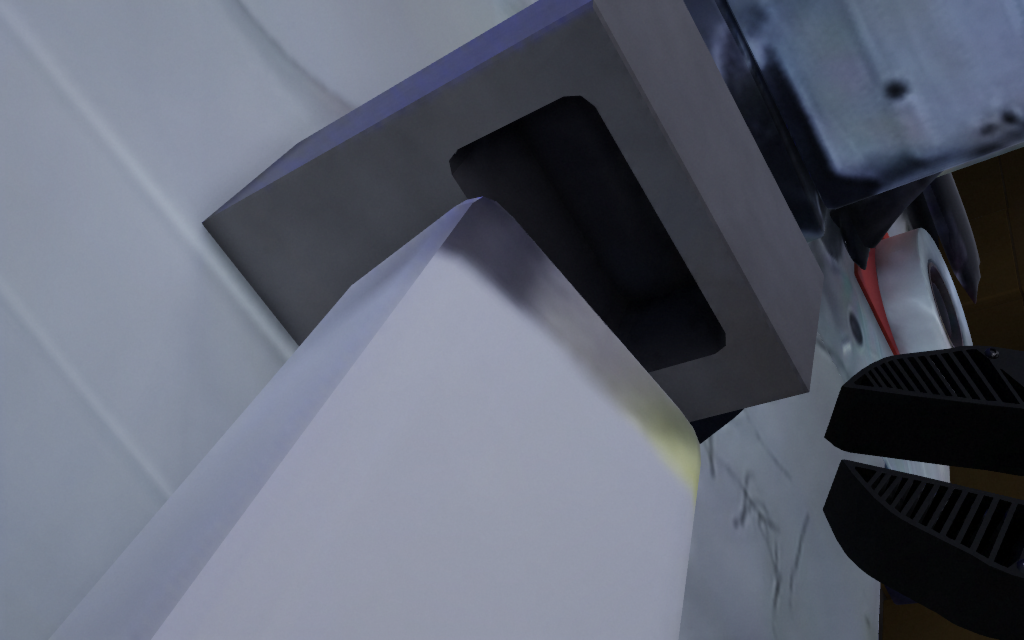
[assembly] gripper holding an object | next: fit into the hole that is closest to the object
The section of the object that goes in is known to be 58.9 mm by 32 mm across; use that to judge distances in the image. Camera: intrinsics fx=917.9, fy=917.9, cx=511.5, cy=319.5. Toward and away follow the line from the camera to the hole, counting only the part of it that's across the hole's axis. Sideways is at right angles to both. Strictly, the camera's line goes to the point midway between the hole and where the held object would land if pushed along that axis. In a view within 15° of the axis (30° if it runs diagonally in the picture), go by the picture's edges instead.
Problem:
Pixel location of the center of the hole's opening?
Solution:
x=588, y=254

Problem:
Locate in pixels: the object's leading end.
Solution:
x=535, y=354

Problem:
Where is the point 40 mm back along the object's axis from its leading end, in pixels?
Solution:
x=467, y=513

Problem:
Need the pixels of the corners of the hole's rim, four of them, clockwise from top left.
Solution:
x=440, y=158, x=583, y=85, x=734, y=348, x=593, y=389

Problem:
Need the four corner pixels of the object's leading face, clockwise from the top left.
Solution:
x=372, y=285, x=496, y=190, x=699, y=425, x=566, y=492

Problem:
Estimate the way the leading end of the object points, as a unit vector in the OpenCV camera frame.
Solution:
[0.25, -0.50, 0.83]

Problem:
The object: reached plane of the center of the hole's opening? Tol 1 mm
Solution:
No

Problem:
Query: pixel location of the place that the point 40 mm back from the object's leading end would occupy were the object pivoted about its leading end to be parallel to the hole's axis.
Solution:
x=445, y=527

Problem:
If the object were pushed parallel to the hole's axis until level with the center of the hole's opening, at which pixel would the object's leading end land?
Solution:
x=586, y=254

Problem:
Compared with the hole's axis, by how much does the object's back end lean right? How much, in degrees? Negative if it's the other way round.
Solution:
+3

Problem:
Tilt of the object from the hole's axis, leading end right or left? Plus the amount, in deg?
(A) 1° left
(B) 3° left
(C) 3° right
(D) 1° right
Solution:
B

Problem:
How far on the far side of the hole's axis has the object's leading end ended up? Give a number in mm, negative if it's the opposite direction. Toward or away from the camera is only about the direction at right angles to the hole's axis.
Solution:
0

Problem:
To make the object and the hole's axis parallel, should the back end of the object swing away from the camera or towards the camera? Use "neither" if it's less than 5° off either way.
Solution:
Away

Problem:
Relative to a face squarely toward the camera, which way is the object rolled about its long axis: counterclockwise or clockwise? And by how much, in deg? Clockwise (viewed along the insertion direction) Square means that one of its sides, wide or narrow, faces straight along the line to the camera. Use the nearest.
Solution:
Clockwise, 30°

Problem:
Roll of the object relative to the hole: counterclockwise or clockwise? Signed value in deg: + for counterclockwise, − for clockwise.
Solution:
+10

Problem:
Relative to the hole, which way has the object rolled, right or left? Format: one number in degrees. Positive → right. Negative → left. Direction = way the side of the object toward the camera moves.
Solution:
-10
